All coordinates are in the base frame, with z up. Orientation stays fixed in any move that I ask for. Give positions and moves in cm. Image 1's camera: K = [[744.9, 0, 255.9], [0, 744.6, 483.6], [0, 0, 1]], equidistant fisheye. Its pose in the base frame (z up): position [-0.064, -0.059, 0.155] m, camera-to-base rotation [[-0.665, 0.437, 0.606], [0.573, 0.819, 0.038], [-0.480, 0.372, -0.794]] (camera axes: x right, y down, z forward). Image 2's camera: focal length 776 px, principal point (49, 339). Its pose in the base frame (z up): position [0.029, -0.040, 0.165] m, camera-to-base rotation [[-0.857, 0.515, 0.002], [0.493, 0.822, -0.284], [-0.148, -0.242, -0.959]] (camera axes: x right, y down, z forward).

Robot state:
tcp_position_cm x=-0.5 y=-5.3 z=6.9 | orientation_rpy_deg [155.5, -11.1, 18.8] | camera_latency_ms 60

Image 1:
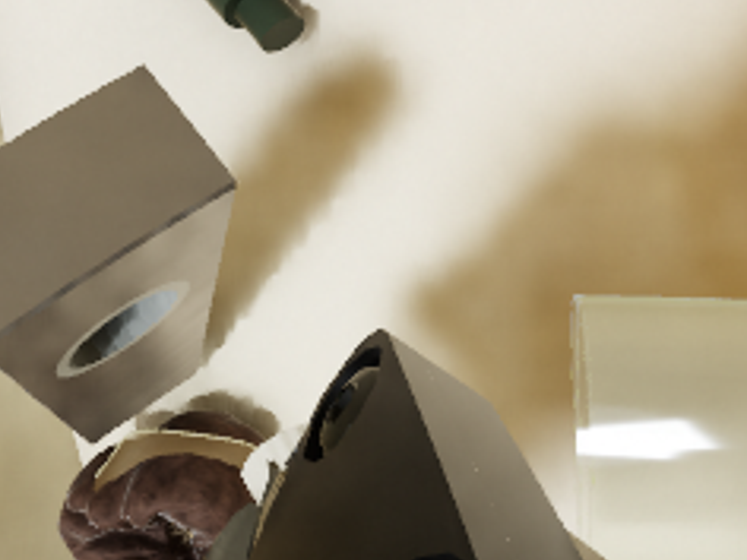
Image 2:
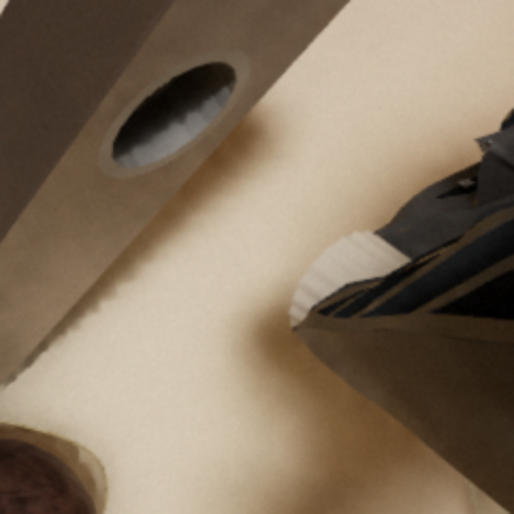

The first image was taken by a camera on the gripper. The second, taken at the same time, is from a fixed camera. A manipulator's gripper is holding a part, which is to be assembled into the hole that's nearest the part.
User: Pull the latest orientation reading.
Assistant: [155.5, -11.1, 18.8]
